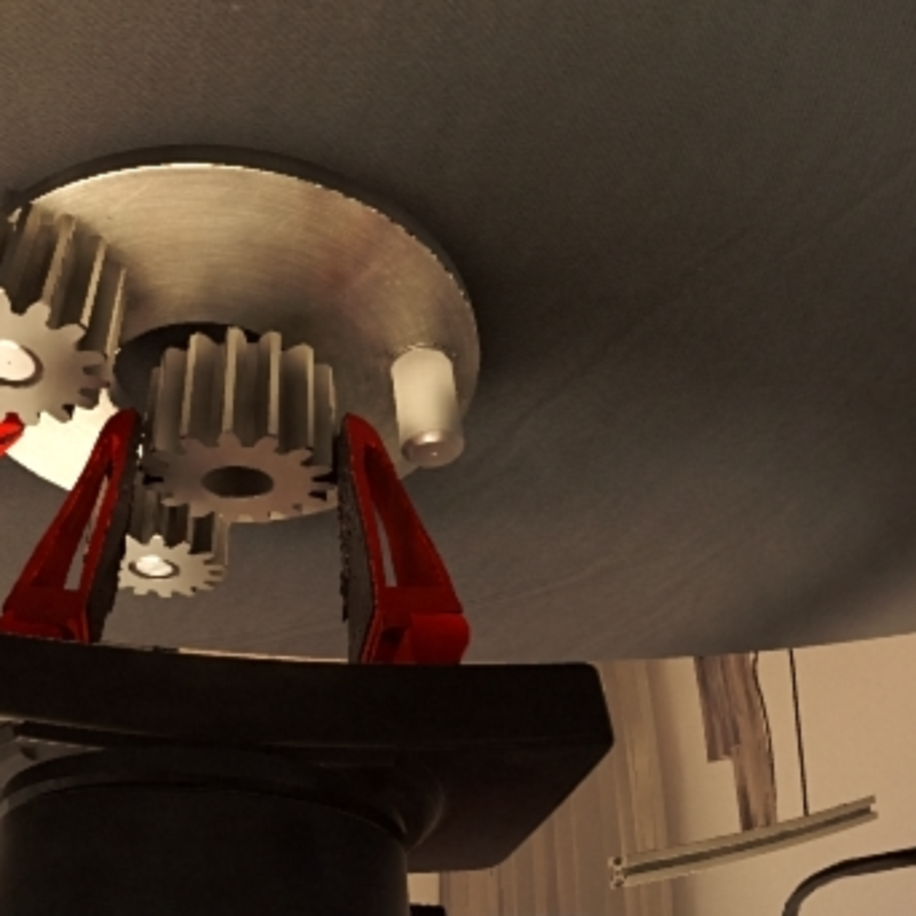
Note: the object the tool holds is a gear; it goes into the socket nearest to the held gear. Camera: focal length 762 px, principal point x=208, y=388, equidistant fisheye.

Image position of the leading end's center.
x=243, y=384

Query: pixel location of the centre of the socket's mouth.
x=206, y=392

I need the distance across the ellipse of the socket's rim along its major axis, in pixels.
200 px

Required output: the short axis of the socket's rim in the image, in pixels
124 px

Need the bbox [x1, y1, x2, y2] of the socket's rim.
[106, 323, 306, 448]

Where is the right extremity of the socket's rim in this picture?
x=306, y=398

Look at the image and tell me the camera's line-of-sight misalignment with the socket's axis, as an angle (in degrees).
51.8 degrees

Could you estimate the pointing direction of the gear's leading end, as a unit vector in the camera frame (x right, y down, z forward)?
[0.07, -0.82, 0.56]

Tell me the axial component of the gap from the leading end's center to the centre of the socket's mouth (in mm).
8.6 mm

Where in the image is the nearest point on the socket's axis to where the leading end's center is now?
x=203, y=419

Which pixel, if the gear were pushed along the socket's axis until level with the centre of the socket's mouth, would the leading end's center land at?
x=244, y=356

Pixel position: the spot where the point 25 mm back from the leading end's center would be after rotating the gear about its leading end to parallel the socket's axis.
x=239, y=476

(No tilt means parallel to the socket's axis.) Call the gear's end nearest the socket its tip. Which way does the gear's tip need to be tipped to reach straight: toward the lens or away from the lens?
Away from the lens, by 4.3°.

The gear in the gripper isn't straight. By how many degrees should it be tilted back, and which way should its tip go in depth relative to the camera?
4.3°, tip away from the camera

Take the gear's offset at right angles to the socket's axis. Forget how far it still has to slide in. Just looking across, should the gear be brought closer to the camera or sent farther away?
farther away

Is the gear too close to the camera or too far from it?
Too close
